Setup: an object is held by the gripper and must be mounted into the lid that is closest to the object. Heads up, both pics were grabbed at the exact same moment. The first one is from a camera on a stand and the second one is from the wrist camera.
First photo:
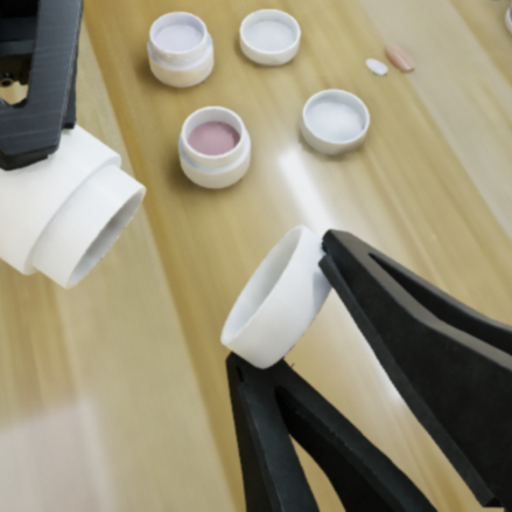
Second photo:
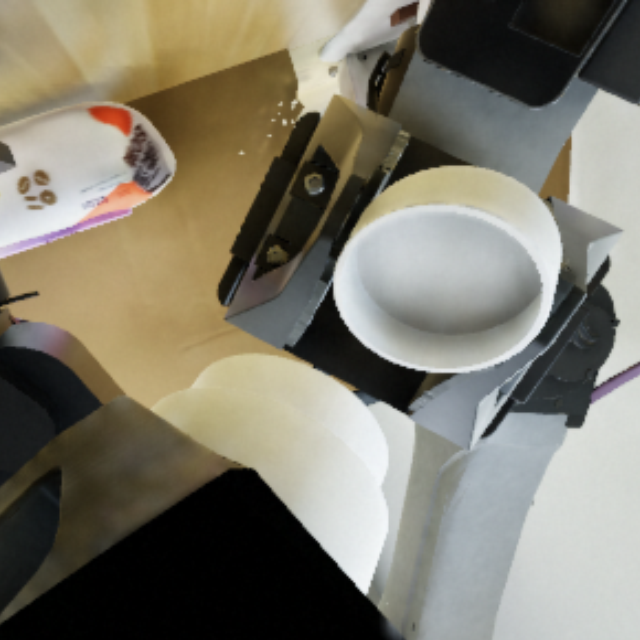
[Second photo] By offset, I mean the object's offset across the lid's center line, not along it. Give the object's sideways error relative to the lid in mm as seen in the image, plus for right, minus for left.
-12.0 mm
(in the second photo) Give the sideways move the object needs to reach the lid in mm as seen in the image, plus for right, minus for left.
+12.0 mm
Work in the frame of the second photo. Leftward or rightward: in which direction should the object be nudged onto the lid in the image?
Rightward
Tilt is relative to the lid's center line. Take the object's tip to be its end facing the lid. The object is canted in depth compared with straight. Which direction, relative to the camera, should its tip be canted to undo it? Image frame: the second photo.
Toward the camera
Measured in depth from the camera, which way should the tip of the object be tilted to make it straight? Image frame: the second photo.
Toward the camera
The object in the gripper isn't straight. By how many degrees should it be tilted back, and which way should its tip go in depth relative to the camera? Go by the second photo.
5°, tip toward the camera
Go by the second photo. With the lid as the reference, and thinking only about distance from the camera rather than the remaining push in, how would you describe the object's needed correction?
Closer to the camera
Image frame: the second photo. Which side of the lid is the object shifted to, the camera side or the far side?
The far side, 1.5 mm.
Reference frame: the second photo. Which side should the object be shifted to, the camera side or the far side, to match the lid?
The camera side, 1.5 mm.
